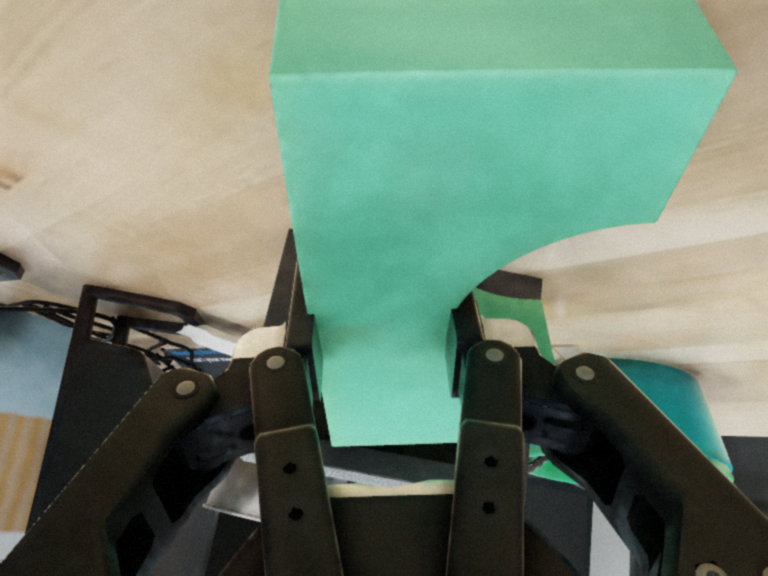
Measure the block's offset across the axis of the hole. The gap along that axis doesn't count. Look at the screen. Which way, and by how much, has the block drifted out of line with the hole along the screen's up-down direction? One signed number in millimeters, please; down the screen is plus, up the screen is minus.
+3 mm
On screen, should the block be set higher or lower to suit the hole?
higher
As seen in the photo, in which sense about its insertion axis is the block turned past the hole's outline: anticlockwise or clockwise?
anticlockwise
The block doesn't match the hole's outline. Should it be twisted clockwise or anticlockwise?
clockwise
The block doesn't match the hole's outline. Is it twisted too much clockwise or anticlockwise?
anticlockwise
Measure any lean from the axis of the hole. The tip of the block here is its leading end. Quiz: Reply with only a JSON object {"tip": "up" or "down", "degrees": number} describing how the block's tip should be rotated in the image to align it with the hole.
{"tip": "up", "degrees": 14}
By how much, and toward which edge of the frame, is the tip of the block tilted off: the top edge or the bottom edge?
14° toward the bottom edge
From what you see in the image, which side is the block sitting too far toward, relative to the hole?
The right
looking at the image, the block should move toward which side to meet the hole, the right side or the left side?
the left side
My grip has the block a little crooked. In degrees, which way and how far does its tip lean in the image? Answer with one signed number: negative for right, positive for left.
-5°
